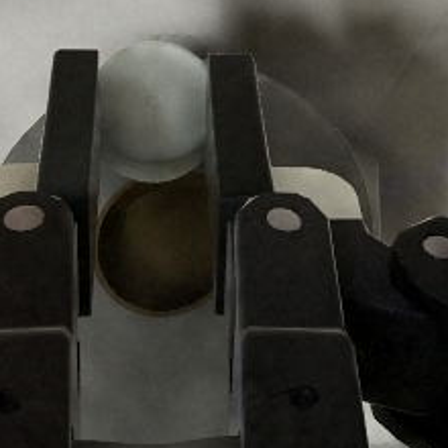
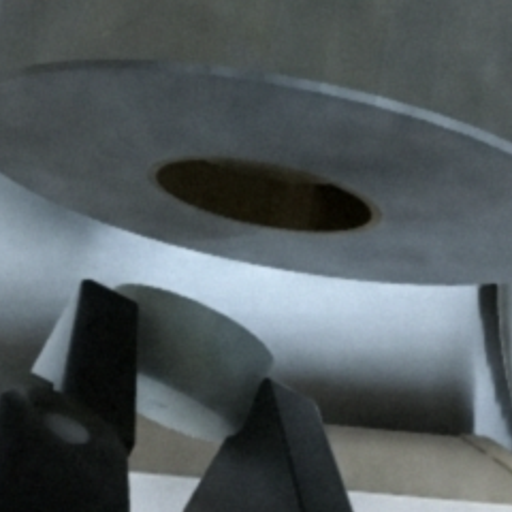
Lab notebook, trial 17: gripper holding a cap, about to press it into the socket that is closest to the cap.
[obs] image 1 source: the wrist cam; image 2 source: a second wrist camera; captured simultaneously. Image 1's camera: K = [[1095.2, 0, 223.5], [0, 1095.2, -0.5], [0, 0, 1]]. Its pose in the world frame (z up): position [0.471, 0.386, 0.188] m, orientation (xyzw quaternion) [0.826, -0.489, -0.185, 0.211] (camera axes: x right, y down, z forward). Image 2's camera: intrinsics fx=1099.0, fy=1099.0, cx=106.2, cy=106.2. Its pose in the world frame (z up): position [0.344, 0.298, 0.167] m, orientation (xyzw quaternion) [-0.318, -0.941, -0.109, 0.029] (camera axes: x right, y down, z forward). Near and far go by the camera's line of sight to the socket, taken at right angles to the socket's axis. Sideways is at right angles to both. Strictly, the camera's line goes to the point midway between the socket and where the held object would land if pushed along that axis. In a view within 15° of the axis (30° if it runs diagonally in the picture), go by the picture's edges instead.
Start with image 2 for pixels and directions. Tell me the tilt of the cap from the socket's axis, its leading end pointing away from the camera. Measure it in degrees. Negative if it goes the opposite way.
9
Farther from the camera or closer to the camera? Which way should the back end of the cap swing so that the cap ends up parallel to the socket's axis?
farther
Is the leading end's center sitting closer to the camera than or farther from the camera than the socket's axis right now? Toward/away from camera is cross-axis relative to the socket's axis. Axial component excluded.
farther
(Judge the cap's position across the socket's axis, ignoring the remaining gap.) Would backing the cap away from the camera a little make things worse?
Yes
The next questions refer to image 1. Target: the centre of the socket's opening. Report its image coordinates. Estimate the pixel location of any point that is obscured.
(165, 240)
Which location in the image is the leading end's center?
(153, 120)
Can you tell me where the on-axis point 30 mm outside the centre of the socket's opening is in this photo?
(123, 175)
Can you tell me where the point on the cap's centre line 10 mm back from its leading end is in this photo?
(154, 99)
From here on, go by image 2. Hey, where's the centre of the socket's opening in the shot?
(261, 198)
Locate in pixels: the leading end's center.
(191, 328)
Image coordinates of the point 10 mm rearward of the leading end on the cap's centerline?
(159, 403)
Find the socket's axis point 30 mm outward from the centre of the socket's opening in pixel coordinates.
(211, 469)
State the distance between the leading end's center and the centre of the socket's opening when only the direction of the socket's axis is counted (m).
0.014
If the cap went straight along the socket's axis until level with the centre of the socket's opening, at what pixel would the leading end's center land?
(212, 222)
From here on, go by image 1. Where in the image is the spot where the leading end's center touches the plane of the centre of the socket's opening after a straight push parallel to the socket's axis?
(170, 152)
